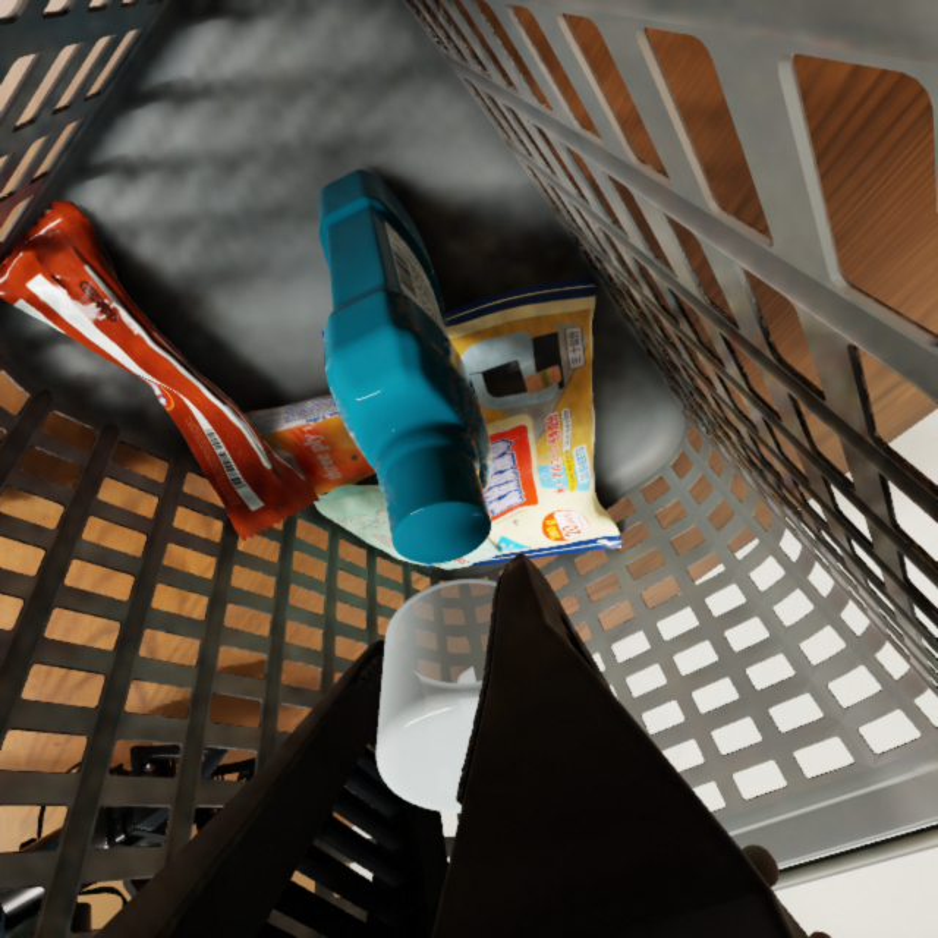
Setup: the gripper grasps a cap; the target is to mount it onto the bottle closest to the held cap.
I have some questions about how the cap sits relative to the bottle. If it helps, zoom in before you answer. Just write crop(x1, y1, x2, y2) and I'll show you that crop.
crop(260, 370, 720, 830)
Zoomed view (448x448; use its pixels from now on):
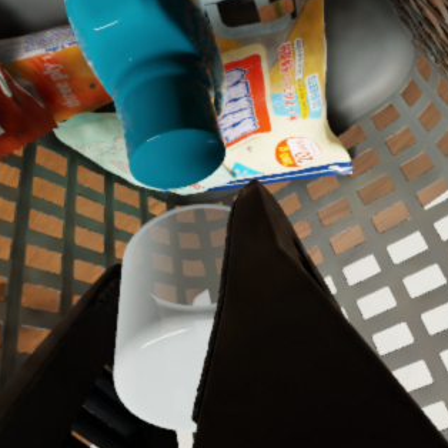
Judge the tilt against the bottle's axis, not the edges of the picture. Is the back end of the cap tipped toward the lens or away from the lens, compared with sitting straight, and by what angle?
Toward the lens, 17°
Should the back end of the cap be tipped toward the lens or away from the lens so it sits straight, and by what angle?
Away from the lens, 17°
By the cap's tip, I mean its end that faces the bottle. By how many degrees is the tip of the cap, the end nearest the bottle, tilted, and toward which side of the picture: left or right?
5° to the right
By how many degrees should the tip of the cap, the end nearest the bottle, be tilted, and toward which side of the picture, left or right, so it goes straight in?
5° to the left
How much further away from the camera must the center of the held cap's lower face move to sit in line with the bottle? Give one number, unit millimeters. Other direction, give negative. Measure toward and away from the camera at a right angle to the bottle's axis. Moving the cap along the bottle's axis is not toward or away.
5.8
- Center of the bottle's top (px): (178, 164)
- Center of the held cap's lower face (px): (200, 260)
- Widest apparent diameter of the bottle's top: 99 px
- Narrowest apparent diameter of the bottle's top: 57 px
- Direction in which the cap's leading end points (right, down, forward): [-0.08, -0.51, 0.86]
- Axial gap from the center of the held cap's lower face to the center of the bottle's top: 29.7 mm
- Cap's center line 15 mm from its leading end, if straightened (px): (215, 331)
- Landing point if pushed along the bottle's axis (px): (177, 150)
